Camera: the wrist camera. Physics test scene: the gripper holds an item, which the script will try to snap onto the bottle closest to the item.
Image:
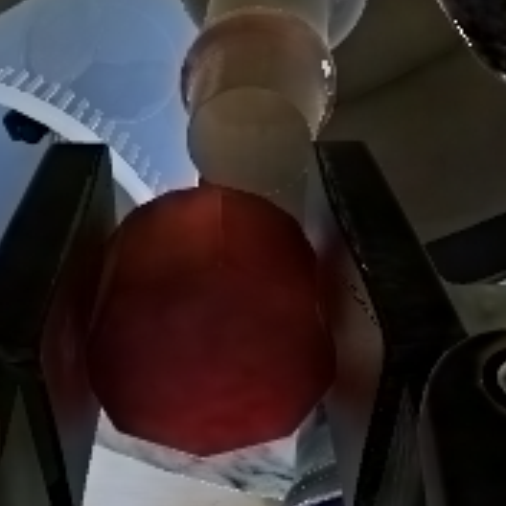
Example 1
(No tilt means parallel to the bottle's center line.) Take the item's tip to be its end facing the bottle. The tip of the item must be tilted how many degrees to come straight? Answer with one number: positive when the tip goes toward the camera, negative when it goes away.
+6°
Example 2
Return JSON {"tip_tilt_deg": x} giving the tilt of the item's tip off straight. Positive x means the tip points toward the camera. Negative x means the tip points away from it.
{"tip_tilt_deg": -6}
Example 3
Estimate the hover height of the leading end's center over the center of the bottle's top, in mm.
28 mm
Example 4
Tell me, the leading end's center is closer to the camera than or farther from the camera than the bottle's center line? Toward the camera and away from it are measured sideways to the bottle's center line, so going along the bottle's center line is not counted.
farther
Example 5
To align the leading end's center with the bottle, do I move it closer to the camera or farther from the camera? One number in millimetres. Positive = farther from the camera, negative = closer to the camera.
-2
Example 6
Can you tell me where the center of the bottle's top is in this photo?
(249, 144)
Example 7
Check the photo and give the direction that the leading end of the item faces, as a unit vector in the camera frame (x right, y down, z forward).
[-0.01, -0.37, 0.93]
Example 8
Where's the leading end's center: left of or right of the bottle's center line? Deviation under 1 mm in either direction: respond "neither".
left
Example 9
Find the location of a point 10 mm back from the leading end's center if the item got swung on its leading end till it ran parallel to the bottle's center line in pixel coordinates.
(194, 349)
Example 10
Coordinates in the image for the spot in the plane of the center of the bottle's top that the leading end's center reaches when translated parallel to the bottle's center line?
(233, 153)
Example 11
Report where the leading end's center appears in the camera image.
(208, 283)
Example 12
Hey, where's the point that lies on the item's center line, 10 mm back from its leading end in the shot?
(209, 343)
